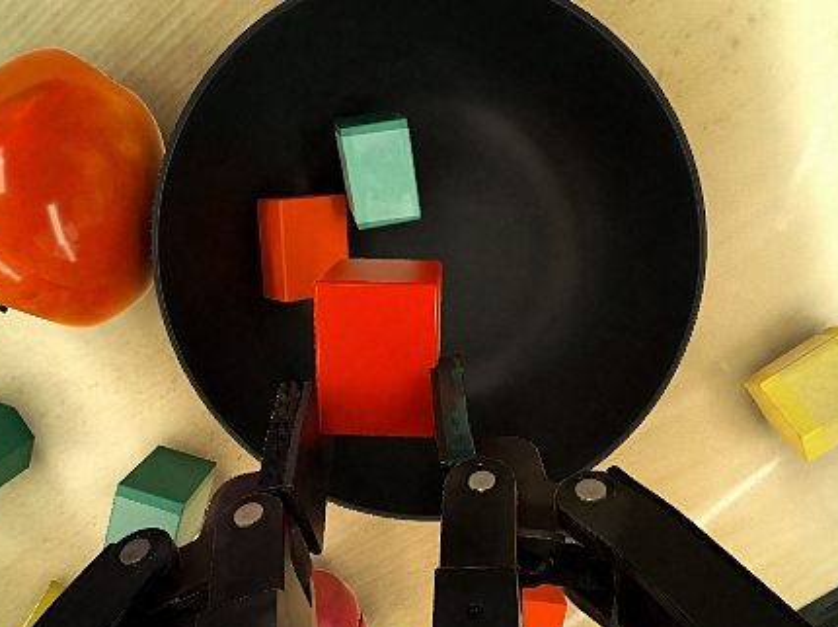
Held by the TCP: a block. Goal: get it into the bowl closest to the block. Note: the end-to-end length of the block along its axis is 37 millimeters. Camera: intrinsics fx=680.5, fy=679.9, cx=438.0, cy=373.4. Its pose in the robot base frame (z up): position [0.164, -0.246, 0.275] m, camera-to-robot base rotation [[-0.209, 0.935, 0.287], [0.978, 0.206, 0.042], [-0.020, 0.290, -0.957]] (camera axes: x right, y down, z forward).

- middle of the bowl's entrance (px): [427, 274]
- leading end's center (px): [390, 324]
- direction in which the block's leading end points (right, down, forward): [0.01, -0.30, 0.95]
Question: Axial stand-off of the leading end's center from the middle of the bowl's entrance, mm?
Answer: Can't tell exactly from nearly end-on: probably 19 to 42 mm. A side view would help.
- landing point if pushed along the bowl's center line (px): [397, 305]
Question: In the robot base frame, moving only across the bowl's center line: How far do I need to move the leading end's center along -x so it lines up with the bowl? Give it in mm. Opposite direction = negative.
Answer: +11.6
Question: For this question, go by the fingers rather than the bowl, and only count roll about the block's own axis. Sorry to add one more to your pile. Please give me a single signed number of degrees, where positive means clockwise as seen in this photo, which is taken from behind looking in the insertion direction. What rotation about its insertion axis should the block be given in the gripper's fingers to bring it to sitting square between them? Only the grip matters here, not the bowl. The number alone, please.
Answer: -10.0
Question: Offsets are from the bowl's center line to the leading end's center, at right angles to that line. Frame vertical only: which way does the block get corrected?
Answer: Toward the top
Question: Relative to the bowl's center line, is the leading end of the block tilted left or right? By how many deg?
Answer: 0.5 deg left
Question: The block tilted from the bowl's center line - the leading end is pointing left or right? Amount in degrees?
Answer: 0.5 deg left
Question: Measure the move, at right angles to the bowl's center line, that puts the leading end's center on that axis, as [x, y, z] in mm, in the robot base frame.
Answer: [-11.6, 7.1, 0.0]
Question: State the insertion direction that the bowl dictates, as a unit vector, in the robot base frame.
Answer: [0.00, 0.00, -1.00]
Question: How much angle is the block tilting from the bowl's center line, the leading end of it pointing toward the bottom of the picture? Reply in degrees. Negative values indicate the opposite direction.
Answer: -0.7
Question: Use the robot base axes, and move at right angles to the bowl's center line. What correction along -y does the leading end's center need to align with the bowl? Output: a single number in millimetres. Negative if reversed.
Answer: -7.1
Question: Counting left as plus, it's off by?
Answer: 9.3 mm
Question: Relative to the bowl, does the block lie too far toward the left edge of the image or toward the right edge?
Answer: It lies too far toward the left edge.
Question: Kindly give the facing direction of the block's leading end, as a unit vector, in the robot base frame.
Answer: [-0.01, -0.01, -1.00]
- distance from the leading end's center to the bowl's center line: 13.6 mm
